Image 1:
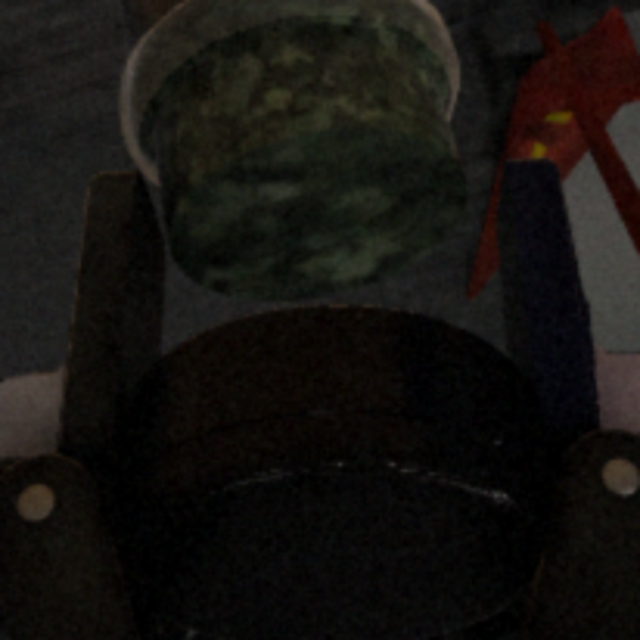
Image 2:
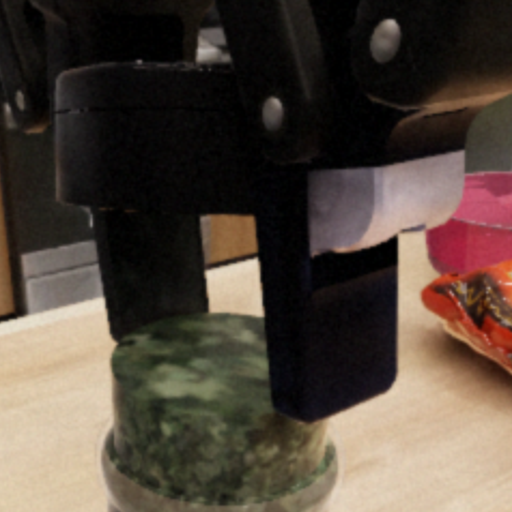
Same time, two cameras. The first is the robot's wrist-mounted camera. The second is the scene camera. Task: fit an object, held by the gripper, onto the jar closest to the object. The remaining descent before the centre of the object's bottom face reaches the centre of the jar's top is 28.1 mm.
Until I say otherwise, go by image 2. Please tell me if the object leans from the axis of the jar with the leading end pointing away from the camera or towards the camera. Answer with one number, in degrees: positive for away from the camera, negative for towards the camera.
-13
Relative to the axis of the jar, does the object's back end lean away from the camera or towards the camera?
away
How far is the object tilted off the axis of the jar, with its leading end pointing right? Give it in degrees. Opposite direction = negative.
-2
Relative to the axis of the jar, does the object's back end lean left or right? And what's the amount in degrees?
2 degrees right
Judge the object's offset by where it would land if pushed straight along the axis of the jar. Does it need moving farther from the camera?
No.
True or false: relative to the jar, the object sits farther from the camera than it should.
True
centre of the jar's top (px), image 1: x=320, y=223
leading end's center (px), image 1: x=331, y=423
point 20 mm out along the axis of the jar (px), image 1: x=350, y=353
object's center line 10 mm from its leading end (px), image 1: x=333, y=496
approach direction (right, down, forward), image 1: [-0.21, -0.84, 0.50]
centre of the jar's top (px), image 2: x=221, y=358
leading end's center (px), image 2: x=203, y=204
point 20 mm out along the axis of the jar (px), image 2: x=225, y=255
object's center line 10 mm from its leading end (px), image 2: x=206, y=142
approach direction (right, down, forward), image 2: [0.02, 0.86, 0.52]
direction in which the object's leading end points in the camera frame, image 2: [-0.03, 0.95, 0.32]
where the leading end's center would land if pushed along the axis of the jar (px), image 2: x=200, y=352
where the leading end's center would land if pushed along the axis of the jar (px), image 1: x=291, y=236
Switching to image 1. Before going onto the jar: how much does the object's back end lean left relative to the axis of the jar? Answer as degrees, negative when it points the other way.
+9
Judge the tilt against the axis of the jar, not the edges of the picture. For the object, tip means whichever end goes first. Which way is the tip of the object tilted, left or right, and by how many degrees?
Right, 9 degrees
